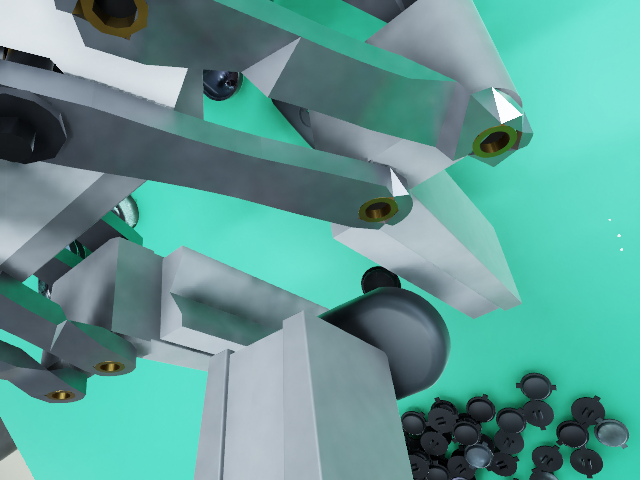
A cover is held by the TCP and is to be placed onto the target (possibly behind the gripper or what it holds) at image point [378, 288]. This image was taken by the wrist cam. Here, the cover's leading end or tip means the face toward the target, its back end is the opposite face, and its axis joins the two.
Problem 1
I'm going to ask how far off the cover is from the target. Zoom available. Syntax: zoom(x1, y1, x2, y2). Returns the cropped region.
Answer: zoom(220, 140, 530, 450)
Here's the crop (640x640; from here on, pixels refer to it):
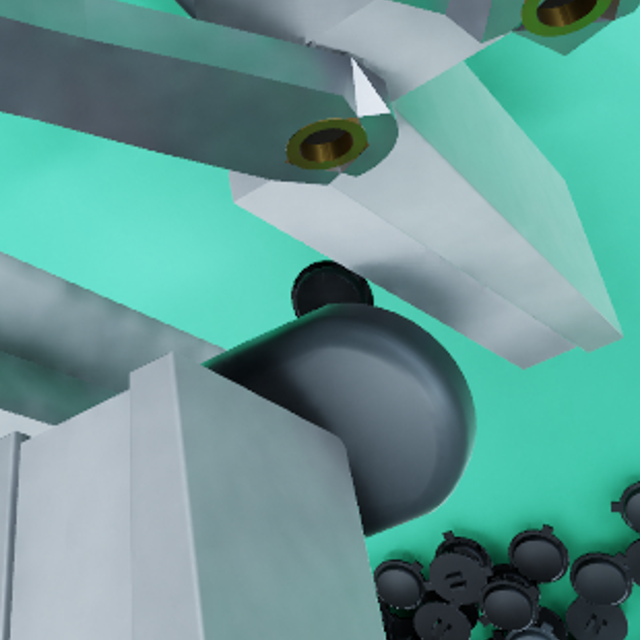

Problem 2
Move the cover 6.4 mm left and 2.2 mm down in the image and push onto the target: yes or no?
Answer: No. Swing the cover's back end 2.1 deg right, pivoting on its leading end. Then make that move, and guide it straight on.

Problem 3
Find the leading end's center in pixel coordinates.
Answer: [259, 453]

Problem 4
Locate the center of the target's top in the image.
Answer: [327, 306]

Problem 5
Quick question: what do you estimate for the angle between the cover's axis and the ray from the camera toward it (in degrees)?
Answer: 36.2

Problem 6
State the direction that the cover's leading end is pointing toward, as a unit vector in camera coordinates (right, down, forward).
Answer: [0.42, -0.27, 0.87]

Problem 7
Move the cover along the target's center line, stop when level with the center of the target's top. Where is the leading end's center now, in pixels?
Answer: [374, 298]

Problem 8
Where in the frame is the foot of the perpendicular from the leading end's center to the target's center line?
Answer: [199, 459]
